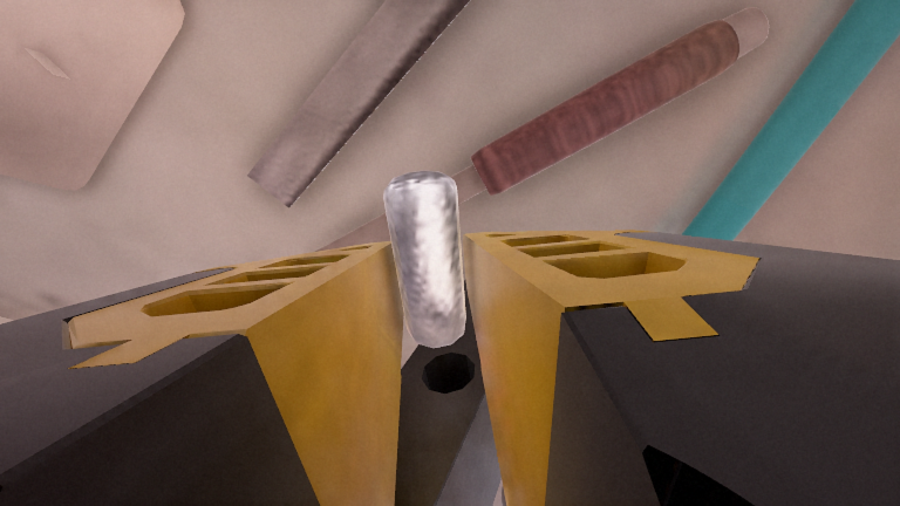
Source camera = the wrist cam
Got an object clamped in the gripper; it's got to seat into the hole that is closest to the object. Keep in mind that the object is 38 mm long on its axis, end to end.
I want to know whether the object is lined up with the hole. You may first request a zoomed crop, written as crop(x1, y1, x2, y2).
crop(250, 86, 670, 506)
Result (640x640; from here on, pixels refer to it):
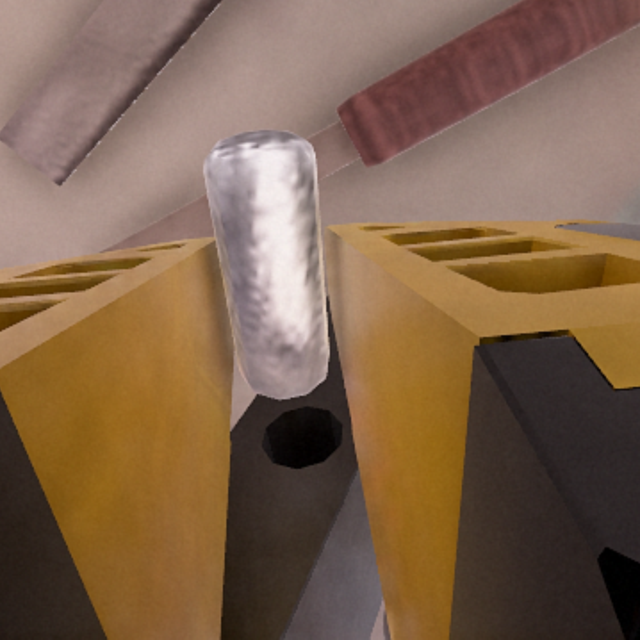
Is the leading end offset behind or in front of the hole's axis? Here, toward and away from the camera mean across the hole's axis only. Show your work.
Leading end at (286, 374), hole at (302, 435)
Gap along the axis ≈ 18.0 mm
Pushed straight in, it lands at (304, 458)
Its miss has a component of 22.2 px toward the viewer
Scale that way ≈ 4.32 px/mm
Offset = 22.2 / 4.32 = 5.1 mm
Final answer: In front
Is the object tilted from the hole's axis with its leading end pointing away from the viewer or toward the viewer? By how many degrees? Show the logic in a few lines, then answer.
Leading end at (286, 374)
30 mm back along its center line: (264, 198)
If it were straight, that would be at (246, 195)
The difference has a component of 6.2 px toward the viewer
At about 2.7 px/mm, that's 6.2 / 2.7 = 2.3 mm
Its back end leans asin(2.3 / 30) = 4° that way, so its leading end points away from the viewer
Final answer: 4° away
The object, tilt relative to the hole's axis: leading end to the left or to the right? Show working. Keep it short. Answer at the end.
Leading end at (286, 374)
30 mm back along its center line: (264, 198)
If it were straight, that would be at (246, 195)
The difference has a component of 16.9 px to the right
At about 7.77 px/mm, that's 16.9 / 7.77 = 2.2 mm
Its back end leans asin(2.2 / 30) = 4° that way, so its leading end points to the left
Final answer: Left
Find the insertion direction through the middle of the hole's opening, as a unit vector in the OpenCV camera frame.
[0.16, 0.88, 0.45]
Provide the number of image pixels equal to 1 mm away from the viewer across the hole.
4.1
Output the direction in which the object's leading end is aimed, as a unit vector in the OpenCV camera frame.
[0.08, 0.86, 0.51]
